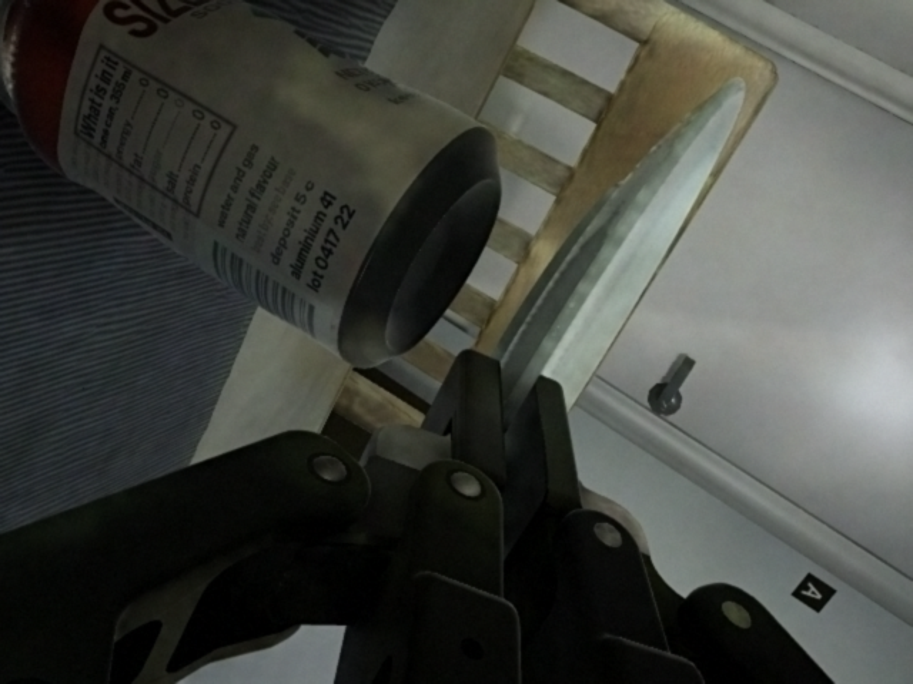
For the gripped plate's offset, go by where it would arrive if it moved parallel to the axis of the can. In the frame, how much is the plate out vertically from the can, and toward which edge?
3.4 mm, toward the top edge
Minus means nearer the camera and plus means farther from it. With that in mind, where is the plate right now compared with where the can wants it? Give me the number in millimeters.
+8.3 mm
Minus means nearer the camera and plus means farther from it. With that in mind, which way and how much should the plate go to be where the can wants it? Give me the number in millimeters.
-8.3 mm
